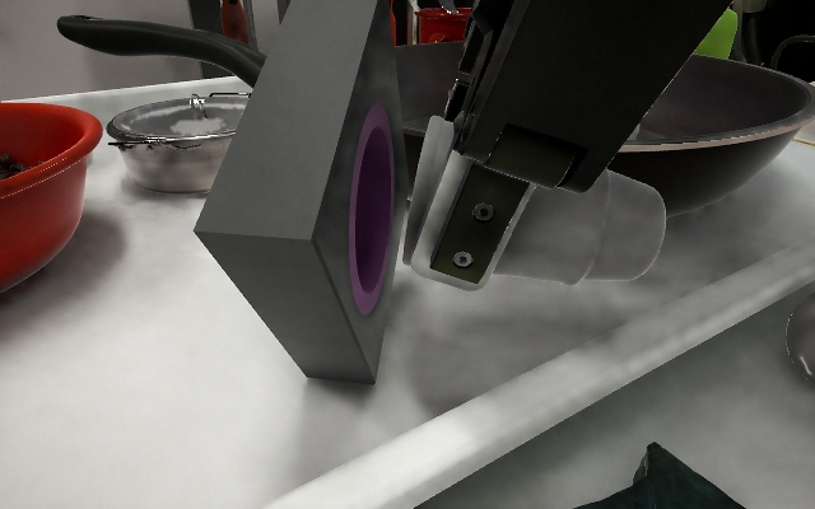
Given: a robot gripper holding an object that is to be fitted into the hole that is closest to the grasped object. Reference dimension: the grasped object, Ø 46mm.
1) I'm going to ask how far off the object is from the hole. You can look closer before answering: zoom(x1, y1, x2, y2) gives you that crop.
zoom(220, 0, 710, 490)
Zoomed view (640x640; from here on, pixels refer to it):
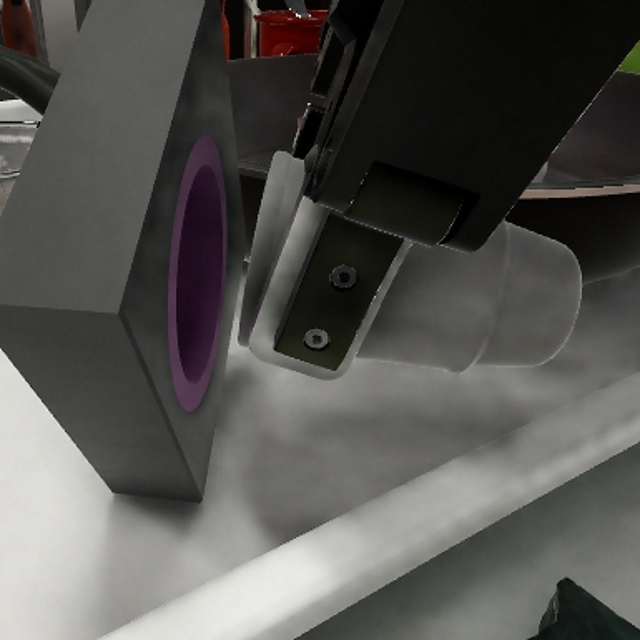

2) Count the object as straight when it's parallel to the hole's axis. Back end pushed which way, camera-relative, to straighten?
Toward the camera.

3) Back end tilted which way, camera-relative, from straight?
Away from the camera.

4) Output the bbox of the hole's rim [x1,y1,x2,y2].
[176, 164, 222, 384]

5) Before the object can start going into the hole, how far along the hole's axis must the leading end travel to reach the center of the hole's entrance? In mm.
10 mm

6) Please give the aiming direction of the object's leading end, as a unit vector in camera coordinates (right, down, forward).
[-0.98, -0.20, 0.05]

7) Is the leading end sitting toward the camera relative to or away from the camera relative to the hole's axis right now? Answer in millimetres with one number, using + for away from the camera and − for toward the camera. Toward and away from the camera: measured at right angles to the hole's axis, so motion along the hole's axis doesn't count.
14

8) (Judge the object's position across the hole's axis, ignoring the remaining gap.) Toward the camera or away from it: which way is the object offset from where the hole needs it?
Away

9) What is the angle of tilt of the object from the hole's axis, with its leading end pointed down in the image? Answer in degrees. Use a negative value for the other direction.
-7

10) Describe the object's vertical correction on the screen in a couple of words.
Move it down

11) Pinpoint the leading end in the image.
(257, 250)

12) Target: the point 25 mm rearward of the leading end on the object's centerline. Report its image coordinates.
(363, 270)

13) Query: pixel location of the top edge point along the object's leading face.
(277, 151)

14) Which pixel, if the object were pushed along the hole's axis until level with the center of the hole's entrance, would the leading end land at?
(216, 247)

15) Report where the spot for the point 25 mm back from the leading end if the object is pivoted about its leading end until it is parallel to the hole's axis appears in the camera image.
(365, 256)

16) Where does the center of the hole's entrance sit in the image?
(203, 276)
